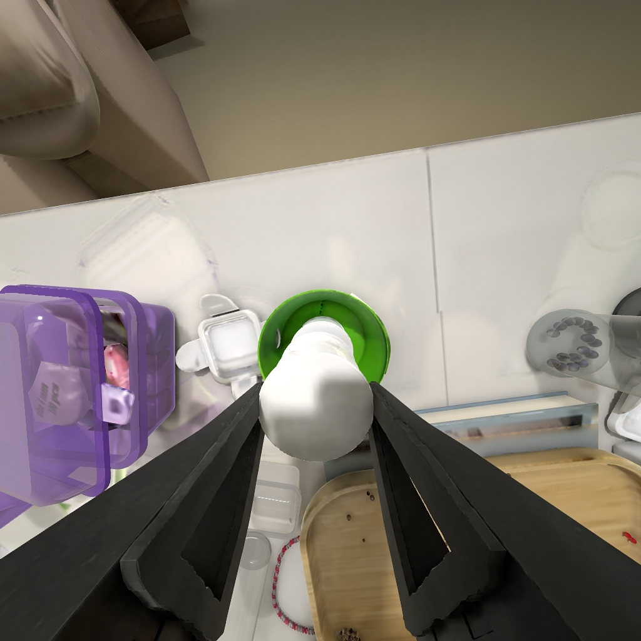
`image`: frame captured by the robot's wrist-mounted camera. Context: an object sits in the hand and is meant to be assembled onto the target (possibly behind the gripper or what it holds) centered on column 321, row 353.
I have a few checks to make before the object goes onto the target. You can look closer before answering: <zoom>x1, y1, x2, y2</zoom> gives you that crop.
<zoom>250, 300, 380, 430</zoom>
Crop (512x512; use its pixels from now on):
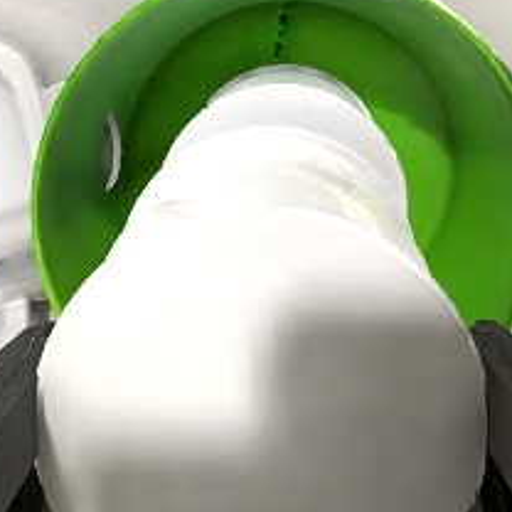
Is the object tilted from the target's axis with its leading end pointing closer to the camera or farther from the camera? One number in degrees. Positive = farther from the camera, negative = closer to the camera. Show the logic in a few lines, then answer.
Leading end at (268, 269)
30 mm back along its center line: (264, 359)
If it were straight, that would be at (260, 353)
The difference has a component of 5.5 px farther from the camera
At about 7.63 px/mm, that's 5.5 / 7.63 = 0.7 mm
Its back end leans asin(0.7 / 30) = 1° that way, so its leading end points closer to the camera
=> -1
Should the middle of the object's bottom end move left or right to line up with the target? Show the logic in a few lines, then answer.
Leading end at (268, 269), target at (281, 210)
Gap along the axis ≈ 21.7 mm
Pushed straight on, it lands at (271, 230)
Its miss has a component of 8.1 px left
Scale that way ≈ 5.19 px/mm
Offset = 8.1 / 5.19 = 1.6 mm
=> Right
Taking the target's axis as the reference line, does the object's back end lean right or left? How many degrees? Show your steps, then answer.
Leading end at (268, 269)
30 mm back along its center line: (264, 359)
If it were straight, that would be at (260, 353)
The difference has a component of 4.3 px right
At about 7.98 px/mm, that's 4.3 / 7.98 = 0.5 mm
Its back end leans asin(0.5 / 30) = 1° that way, so its leading end points left
=> Right, 1°
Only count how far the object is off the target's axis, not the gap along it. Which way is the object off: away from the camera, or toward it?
away
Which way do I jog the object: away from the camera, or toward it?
toward
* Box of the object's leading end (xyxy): [120, 124, 415, 407]
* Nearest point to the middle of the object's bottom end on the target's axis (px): (279, 246)
